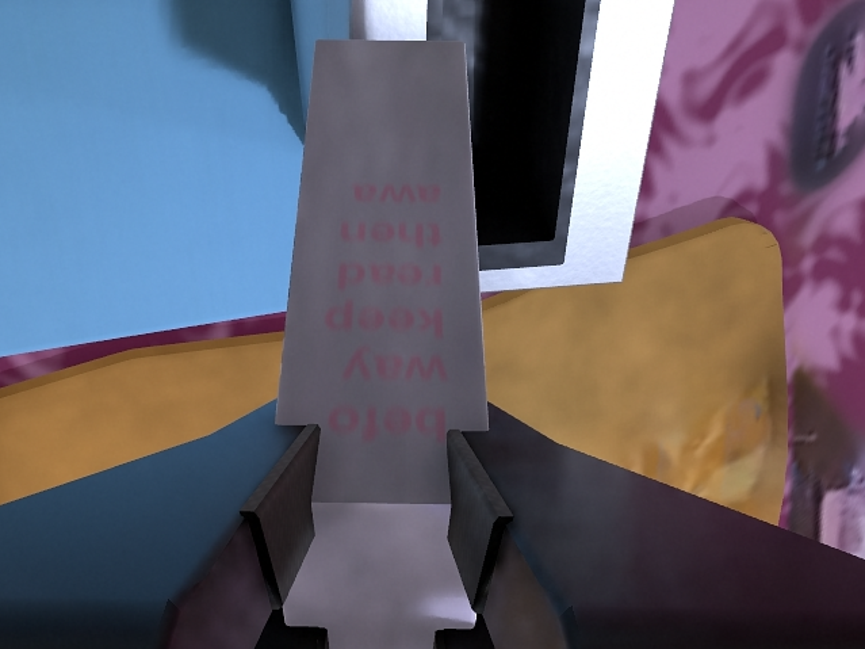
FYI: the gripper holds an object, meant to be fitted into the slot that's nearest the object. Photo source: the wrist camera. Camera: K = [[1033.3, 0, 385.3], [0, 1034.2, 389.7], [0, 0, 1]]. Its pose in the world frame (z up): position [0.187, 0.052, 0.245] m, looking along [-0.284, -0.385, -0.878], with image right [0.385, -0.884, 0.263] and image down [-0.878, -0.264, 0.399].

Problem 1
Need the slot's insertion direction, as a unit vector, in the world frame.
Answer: [0.32, 0.00, -0.95]
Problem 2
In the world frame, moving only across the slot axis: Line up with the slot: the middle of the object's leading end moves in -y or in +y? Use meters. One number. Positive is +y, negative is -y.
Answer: -0.019
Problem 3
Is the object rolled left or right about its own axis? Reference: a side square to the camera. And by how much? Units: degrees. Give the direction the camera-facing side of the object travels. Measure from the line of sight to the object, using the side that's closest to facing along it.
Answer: left, 1°
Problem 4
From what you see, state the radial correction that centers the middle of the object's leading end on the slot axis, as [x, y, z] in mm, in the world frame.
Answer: [8.8, -19.4, 3.0]
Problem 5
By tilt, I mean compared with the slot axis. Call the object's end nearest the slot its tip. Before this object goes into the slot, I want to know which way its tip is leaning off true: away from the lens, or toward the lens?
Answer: Toward the lens
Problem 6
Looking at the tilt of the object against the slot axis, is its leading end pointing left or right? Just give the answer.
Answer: right
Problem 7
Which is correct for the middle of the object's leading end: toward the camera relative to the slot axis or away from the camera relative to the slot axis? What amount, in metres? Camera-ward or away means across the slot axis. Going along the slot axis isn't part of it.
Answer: toward, 0.008 m
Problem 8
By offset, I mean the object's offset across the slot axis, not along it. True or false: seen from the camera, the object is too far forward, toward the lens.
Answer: True
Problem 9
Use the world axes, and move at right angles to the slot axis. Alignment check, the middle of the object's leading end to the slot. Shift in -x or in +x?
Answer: +x
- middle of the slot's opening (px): [505, 115]
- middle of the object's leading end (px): [388, 185]
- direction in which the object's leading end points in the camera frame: [0.01, -0.77, 0.64]
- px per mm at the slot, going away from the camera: 5.5
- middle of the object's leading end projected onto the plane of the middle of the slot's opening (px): [372, 120]
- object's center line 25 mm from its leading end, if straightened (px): [414, 286]
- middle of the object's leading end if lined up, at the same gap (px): [534, 178]
